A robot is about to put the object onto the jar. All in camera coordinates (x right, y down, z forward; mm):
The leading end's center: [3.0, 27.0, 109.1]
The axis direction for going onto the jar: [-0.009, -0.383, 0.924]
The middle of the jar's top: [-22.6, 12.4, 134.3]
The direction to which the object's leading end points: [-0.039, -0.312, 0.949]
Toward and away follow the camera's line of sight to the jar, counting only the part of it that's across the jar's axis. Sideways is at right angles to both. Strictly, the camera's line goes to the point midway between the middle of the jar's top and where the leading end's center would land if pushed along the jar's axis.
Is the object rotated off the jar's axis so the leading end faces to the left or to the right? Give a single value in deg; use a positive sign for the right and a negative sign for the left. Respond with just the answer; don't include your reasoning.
-1
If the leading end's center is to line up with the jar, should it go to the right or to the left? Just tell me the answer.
Left
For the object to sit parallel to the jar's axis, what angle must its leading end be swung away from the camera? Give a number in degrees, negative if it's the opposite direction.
-4
